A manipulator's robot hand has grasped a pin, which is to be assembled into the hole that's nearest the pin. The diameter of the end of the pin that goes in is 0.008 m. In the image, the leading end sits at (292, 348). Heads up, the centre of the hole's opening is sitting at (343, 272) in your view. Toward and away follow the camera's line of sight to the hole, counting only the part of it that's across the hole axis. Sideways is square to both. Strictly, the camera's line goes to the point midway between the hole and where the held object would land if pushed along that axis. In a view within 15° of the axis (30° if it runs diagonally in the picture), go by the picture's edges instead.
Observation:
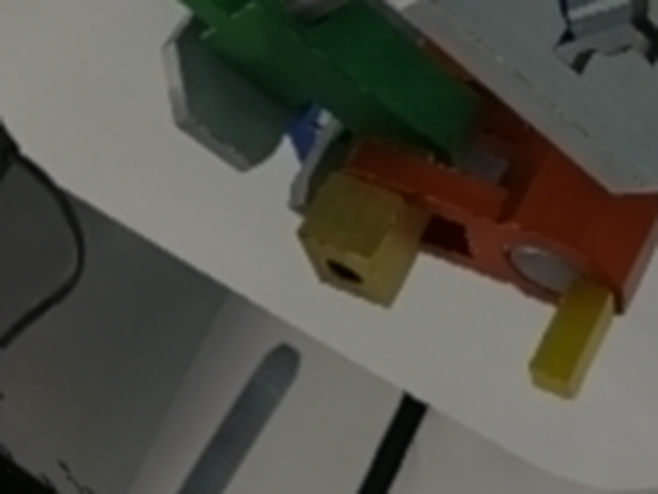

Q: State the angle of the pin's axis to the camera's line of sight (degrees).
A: 78
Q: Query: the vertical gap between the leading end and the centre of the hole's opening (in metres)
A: 0.022
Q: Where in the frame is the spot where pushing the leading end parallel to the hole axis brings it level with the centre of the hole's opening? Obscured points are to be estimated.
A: (340, 255)
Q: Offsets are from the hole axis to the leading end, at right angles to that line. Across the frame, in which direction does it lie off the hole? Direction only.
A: left
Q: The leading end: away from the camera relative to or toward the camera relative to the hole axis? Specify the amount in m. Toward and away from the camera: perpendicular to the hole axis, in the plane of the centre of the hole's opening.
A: Unclear from this view: somewhere between 0.015 m toward and 0.004 m toward. I'd look again from closer, or from another side.
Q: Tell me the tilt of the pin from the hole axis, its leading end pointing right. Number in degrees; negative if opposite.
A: 7
